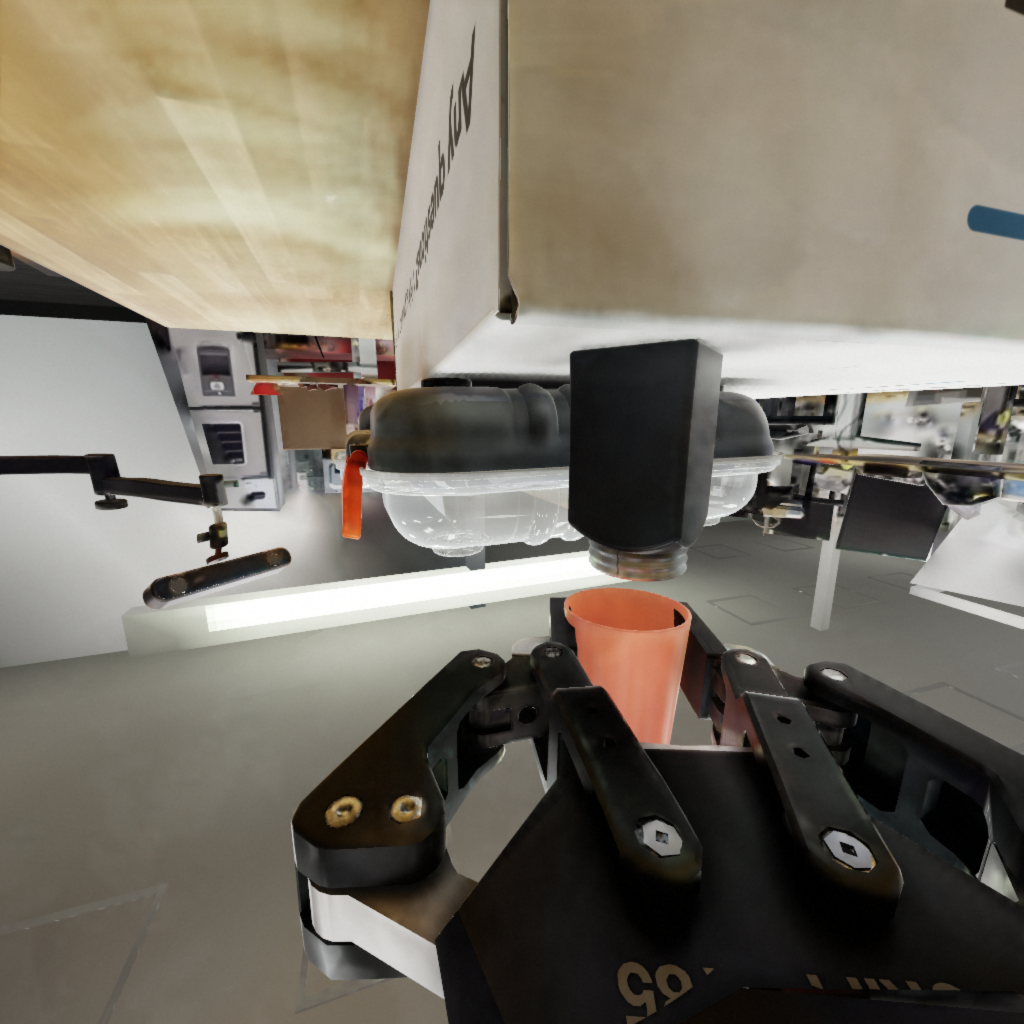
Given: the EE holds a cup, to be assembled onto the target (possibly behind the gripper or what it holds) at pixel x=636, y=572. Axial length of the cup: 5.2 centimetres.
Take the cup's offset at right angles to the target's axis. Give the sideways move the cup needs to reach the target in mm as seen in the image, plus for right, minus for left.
+2.8 mm

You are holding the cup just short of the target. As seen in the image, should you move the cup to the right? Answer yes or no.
Yes

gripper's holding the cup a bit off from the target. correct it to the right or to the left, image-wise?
to the right

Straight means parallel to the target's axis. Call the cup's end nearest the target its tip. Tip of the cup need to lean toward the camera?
Yes

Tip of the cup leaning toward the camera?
No

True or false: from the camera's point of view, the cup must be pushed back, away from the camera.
True

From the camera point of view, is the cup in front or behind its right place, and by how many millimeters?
In front, 2.5 mm
